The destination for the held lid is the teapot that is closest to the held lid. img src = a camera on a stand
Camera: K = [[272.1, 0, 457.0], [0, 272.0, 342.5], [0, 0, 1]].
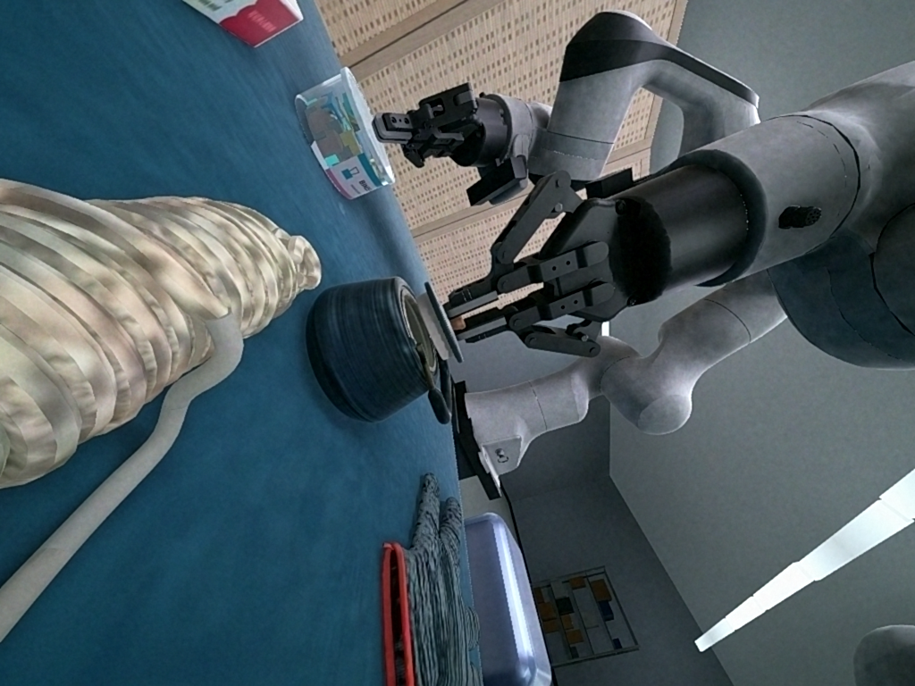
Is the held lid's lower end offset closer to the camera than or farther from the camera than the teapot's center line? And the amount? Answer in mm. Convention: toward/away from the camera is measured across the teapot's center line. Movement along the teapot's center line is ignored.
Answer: Can't tell exactly from this view: probably between 4 mm closer and 11 mm farther. I'd look again from closer, or from another side.
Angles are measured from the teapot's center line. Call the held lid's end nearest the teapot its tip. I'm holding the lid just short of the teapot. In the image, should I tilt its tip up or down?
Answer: Up
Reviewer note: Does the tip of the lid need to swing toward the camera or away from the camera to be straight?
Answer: The tip needs to swing 5.7° away from the camera.
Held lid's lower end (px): (429, 328)
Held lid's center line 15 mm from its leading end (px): (449, 320)
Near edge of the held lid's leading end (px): (427, 329)
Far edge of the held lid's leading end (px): (432, 328)
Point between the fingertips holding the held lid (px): (458, 318)
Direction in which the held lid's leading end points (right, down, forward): [-0.92, 0.40, 0.00]
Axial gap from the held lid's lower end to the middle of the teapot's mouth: 6 mm
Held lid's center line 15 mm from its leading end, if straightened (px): (449, 321)
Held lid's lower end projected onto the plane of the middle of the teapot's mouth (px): (422, 331)
